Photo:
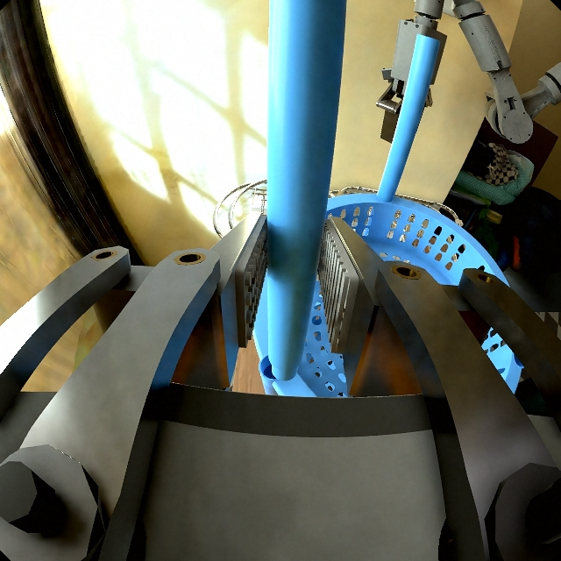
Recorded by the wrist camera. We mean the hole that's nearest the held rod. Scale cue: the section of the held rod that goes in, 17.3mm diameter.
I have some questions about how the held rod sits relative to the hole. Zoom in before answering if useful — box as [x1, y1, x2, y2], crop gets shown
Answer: [240, 300, 360, 420]
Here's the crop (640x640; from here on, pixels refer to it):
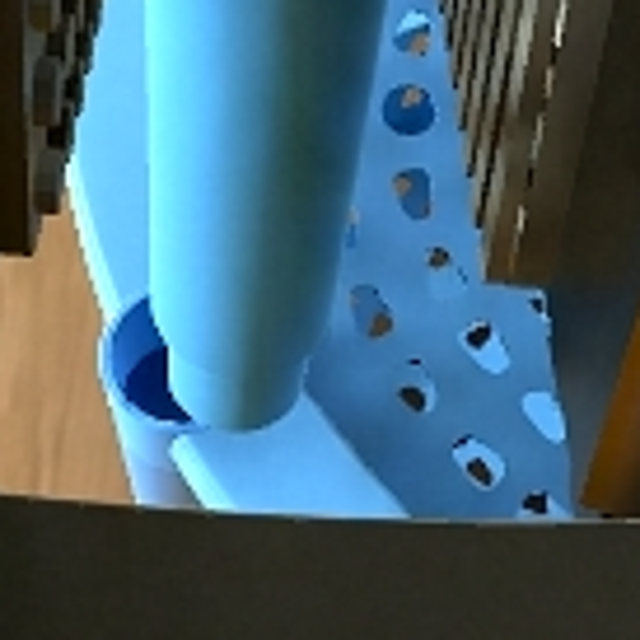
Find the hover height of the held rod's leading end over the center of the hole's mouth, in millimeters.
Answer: 14.3 mm
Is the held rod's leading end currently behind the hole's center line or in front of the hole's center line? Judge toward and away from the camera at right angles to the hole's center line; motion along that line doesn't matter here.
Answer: In front
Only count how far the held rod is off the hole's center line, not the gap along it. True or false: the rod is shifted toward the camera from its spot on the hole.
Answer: True
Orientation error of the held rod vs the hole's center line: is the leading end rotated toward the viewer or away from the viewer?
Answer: Toward
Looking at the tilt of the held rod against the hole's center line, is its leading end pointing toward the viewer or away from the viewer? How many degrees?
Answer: Toward, 13.3 degrees
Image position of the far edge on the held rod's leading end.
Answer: x=236, y=317
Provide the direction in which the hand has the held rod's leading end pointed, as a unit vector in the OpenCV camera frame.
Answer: [-0.03, 0.74, 0.67]
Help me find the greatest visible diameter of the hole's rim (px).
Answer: 142 px
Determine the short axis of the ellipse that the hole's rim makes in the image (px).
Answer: 133 px
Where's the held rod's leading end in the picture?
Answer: x=236, y=375
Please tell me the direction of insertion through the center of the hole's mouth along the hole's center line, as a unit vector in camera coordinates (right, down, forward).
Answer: [-0.01, 0.56, 0.83]
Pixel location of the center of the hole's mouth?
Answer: x=182, y=354
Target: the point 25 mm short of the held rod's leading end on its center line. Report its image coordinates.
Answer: x=245, y=270
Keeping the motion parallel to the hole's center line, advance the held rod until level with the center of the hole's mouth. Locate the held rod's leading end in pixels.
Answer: x=233, y=402
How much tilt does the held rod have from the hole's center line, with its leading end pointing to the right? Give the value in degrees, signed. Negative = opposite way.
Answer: -0.8
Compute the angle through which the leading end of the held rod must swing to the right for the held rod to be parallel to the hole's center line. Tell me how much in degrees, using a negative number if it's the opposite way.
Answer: 0.8
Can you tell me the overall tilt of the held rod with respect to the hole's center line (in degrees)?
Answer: 13.3 degrees
